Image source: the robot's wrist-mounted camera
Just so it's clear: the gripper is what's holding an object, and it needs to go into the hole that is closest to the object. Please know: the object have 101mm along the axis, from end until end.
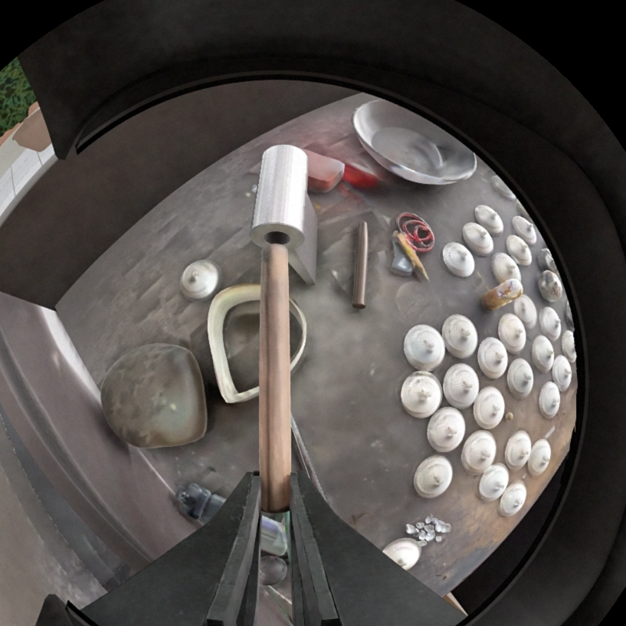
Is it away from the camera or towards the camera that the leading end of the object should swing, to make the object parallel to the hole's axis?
towards

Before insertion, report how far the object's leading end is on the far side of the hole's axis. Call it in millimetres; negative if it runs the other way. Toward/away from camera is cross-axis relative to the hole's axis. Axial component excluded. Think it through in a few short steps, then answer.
Leading end at (274, 251), hole at (277, 238)
Gap along the axis ≈ 10.0 mm
Pushed straight in, it lands at (276, 231)
Its miss has a component of 6.5 px towards the camera
Scale that way ≈ 1.14 px/mm
Offset = 6.5 / 1.14 = 5.7 mm
=> -5.7

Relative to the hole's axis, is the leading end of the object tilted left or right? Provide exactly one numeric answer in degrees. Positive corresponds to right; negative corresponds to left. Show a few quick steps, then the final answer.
Leading end at (274, 251)
50 mm back along its center line: (274, 367)
If it were straight, that would be at (264, 369)
The difference has a component of 9.9 px right
At about 2.7 px/mm, that's 9.9 / 2.7 = 3.7 mm
Its tail end leans asin(3.7 / 50) = 4° that way, so its leading end points left
=> -4

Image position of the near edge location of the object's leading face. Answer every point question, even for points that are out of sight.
(275, 243)

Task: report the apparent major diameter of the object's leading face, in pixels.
26

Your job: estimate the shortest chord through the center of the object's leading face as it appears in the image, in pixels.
15

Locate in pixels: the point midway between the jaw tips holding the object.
(275, 484)

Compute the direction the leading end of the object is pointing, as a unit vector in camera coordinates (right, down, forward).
[-0.01, -0.98, 0.21]
